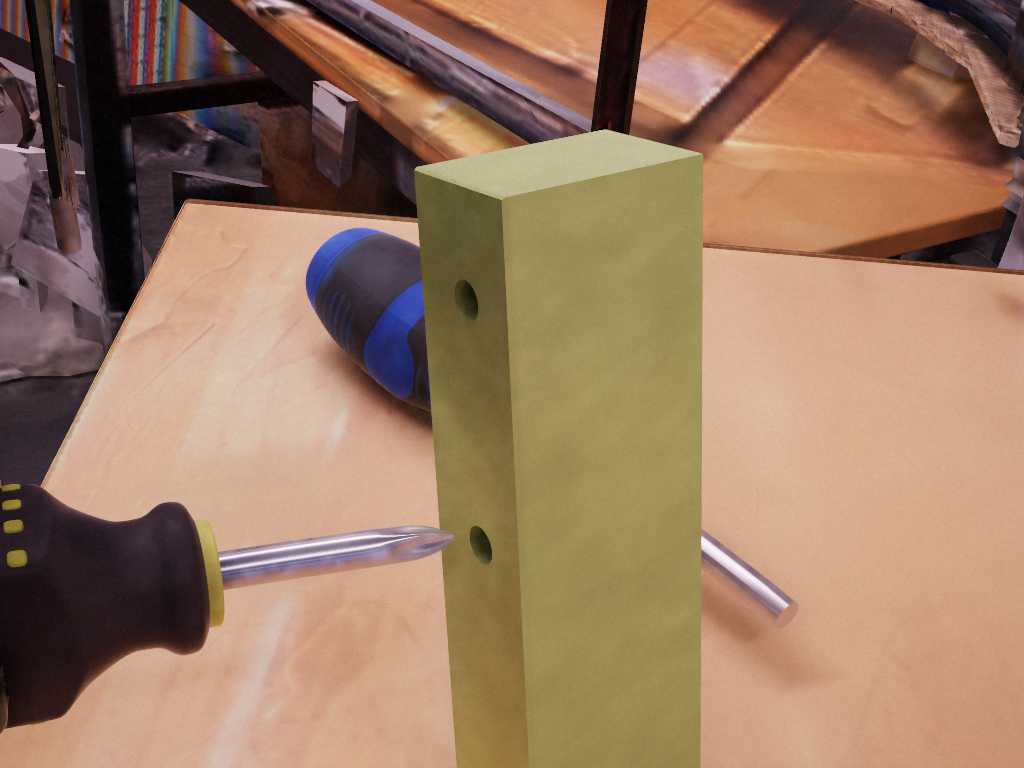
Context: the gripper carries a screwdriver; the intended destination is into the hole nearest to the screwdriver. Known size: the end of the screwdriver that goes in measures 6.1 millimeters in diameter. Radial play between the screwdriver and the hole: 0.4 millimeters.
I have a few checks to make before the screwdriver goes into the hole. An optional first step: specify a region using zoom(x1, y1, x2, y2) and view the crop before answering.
zoom(260, 400, 500, 640)
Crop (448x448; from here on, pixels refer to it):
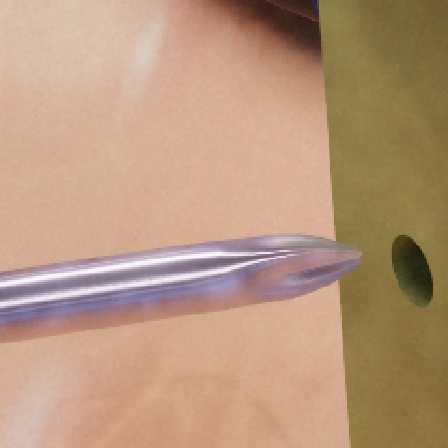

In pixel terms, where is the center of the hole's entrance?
(412, 271)

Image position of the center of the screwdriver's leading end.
(359, 255)

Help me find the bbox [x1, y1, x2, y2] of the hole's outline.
[391, 234, 433, 307]

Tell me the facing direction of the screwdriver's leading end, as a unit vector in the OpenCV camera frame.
[0.94, -0.11, 0.32]

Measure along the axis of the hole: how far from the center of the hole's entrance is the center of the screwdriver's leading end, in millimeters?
6.1 mm

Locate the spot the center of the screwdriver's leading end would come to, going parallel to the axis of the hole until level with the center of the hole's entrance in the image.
(417, 234)

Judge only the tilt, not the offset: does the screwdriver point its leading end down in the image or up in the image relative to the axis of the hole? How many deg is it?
down, 11 deg

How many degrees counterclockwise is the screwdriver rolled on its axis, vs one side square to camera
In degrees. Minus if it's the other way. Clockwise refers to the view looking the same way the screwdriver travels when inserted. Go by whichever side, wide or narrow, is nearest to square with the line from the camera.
-24

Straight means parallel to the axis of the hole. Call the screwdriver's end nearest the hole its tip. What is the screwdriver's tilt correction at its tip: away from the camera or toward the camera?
The tip needs 11° away from the camera.

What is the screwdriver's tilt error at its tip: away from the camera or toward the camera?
The tip is off by 11° toward the camera.

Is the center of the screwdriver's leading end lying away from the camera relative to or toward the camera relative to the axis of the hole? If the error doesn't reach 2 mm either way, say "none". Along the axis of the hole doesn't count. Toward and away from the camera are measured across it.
toward

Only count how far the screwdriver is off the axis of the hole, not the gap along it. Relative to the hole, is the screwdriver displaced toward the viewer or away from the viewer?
Toward the viewer

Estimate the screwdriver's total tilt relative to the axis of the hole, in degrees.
15 deg
